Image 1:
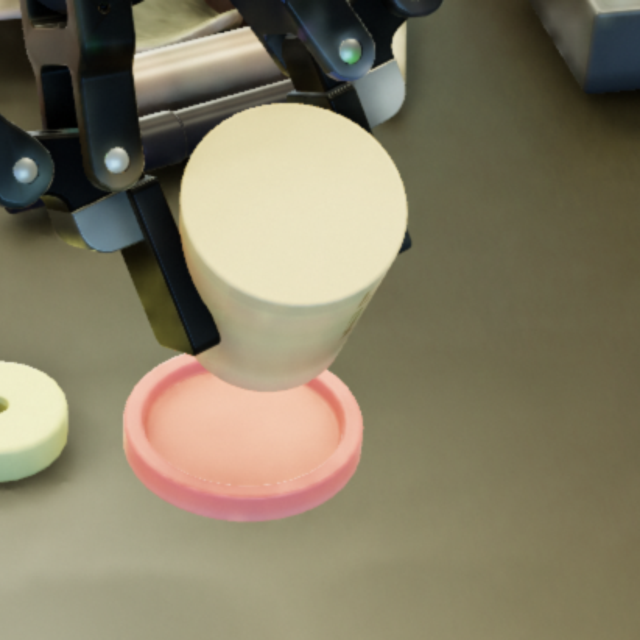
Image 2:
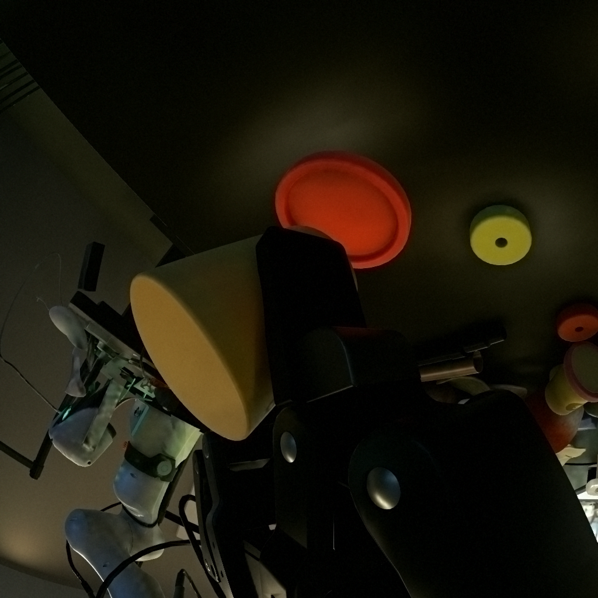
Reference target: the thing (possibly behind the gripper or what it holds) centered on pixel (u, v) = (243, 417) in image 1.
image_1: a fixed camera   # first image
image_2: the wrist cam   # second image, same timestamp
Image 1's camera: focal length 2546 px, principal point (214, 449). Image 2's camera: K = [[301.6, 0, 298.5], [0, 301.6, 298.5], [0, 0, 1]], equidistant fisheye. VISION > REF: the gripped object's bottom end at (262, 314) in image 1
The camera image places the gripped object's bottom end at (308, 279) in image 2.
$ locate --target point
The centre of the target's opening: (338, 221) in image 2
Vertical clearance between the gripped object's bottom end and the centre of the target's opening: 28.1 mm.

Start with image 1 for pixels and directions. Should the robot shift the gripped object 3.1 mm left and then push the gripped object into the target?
No. Tilt the gripped object's rear end 5.7° left and 26.7° away from the camera, pivoting on its leading end. Then make that move, and slide it straight in.
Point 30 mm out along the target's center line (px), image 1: (248, 311)
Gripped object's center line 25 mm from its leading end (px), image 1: (277, 263)
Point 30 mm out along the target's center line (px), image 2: (312, 280)
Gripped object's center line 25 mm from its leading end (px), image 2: (257, 312)
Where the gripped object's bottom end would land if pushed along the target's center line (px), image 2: (333, 225)
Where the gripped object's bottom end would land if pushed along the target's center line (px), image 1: (257, 413)

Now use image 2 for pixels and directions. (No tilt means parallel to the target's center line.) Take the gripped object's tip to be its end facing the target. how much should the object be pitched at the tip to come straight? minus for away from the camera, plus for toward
+17.2°

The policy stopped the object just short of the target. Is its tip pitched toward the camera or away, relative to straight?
Its tip is pitched away from the camera.

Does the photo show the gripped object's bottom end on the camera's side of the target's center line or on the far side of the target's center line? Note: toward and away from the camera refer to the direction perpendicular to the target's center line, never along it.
Far side

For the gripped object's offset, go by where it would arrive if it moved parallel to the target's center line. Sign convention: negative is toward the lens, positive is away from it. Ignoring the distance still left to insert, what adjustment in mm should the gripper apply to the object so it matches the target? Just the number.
-3.3
